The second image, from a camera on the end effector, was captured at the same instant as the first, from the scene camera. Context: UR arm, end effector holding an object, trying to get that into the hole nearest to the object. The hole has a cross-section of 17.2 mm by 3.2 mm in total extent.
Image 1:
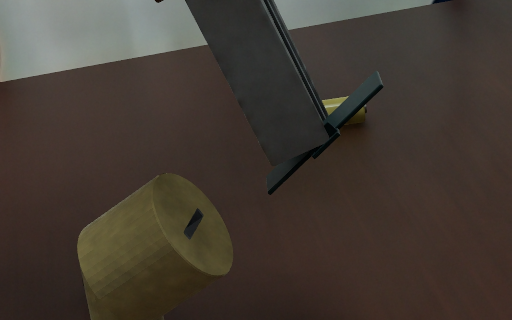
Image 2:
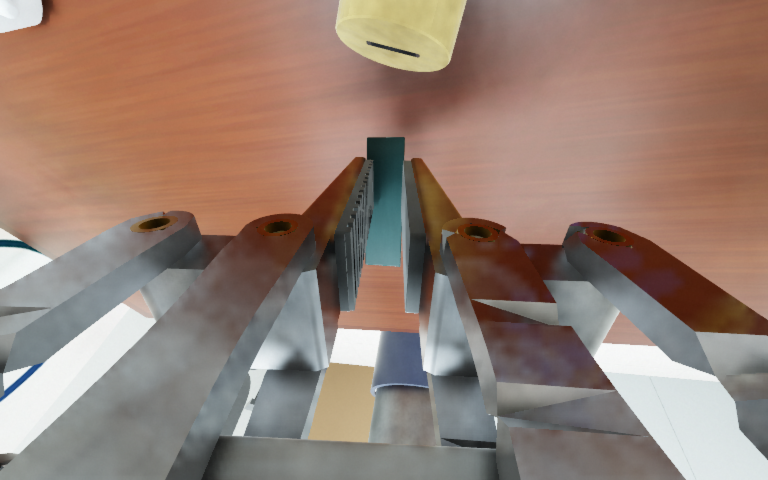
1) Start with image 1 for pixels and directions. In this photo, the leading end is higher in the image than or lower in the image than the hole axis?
lower
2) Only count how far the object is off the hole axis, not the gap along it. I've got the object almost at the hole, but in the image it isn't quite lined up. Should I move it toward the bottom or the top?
top
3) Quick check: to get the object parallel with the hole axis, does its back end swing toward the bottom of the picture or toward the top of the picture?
down
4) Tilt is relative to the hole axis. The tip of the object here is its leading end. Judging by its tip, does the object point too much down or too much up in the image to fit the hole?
down
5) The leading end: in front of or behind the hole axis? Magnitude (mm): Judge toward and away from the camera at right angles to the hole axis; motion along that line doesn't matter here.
behind, 5.2 mm
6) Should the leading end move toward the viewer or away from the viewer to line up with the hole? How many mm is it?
toward, 5.2 mm
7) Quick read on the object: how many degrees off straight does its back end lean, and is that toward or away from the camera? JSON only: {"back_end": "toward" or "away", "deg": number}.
{"back_end": "away", "deg": 10.9}
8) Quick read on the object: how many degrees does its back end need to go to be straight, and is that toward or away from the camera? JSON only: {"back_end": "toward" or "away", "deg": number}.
{"back_end": "toward", "deg": 10.9}
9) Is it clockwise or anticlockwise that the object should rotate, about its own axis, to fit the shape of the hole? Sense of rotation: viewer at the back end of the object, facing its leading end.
clockwise
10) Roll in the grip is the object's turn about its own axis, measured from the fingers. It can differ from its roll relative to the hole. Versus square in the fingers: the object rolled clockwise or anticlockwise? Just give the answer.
anticlockwise
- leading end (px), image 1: (267, 186)
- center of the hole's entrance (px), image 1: (193, 223)
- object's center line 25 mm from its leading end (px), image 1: (319, 136)
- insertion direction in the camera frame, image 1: [-0.75, 0.52, 0.42]
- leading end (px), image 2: (385, 137)
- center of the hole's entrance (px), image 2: (393, 49)
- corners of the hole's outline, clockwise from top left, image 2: (369, 41), (416, 53), (415, 57), (370, 45)
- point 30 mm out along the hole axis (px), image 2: (374, 136)
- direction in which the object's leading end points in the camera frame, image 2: [0.02, -0.99, -0.17]
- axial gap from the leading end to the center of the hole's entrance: 29.1 mm
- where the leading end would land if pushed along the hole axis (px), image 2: (404, 57)
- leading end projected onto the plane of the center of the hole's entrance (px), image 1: (205, 228)
